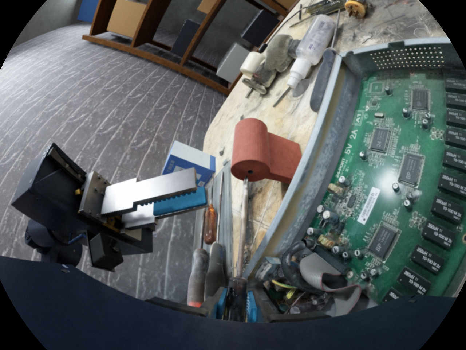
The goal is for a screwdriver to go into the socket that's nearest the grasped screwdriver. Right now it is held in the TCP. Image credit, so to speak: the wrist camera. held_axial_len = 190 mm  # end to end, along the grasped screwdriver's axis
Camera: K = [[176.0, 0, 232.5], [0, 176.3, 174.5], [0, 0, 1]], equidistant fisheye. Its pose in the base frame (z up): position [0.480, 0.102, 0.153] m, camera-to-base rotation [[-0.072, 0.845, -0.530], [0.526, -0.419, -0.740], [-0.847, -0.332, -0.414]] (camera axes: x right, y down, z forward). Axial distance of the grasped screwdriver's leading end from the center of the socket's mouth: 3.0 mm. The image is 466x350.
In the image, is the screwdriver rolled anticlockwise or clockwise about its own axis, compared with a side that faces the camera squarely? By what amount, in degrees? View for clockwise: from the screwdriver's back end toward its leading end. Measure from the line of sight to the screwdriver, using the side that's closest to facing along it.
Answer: Can't tell exactly from this view: somewhere between 15° clockwise and 65° anticlockwise. I'd look again from closer, or from another side.

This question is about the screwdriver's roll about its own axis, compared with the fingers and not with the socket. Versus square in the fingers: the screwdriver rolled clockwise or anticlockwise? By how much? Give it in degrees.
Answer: Can't tell exactly from this view: somewhere between 61° clockwise and 19° anticlockwise. A closer look or another angle would help.

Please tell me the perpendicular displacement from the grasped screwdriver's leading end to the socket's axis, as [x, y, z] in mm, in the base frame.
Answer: [0.0, 4.7, -1.3]

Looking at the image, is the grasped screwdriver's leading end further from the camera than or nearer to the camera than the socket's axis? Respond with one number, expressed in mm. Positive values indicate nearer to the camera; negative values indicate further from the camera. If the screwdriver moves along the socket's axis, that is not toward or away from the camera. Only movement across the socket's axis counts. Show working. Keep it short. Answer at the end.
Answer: Leading end at (246, 175), socket at (250, 171)
Gap along the axis ≈ 3.0 mm
Pushed straight in, it lands at (246, 173)
Its miss has a component of 1.7 px further from the camera
Scale that way ≈ 0.54 px/mm
Offset = 1.7 / 0.54 = 3.1 mm
Final answer: -3.1

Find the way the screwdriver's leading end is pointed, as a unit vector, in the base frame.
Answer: [-1.00, 0.07, 0.01]

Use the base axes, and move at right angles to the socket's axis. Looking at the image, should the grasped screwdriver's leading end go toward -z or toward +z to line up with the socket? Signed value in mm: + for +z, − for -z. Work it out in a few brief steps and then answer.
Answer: Move to the right ≈ 3.7 mm, along [0.00, 0.58, -0.82]
Move further from the camera ≈ -3.1 mm, along [0.00, -0.82, -0.58]
z: 3.7 × -0.82 + -3.1 × -0.58 = -1.2 mm
Final answer: -1.2

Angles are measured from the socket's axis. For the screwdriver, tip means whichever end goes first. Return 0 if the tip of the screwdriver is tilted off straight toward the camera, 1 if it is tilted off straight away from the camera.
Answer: 0
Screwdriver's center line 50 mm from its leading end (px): (243, 224)
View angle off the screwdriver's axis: 62°
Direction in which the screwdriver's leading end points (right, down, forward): [0.09, -0.88, 0.47]
